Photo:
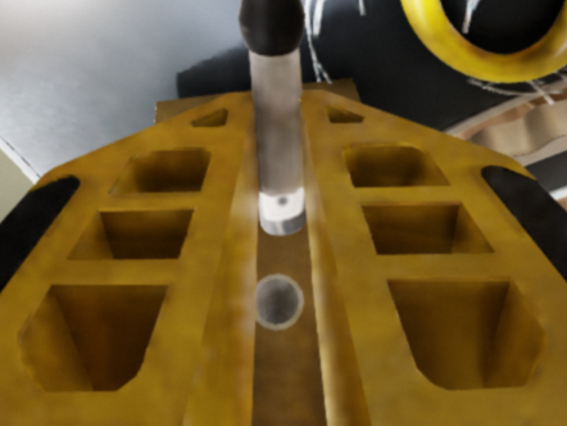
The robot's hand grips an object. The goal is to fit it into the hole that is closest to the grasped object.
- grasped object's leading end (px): [283, 226]
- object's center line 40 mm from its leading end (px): [274, 34]
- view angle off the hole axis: 26°
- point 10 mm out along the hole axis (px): [274, 275]
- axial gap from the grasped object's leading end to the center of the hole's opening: 31.1 mm
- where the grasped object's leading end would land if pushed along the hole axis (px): [289, 315]

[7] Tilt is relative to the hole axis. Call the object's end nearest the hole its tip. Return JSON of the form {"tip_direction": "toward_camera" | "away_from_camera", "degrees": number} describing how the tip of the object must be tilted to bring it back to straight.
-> {"tip_direction": "away_from_camera", "degrees": 11}

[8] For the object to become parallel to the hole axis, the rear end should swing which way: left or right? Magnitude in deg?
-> left, 1°

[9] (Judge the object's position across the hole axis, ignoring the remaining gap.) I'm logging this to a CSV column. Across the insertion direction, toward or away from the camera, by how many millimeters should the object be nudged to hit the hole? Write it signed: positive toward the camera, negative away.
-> -3.0

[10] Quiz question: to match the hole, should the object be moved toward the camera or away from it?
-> Away from it
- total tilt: 11°
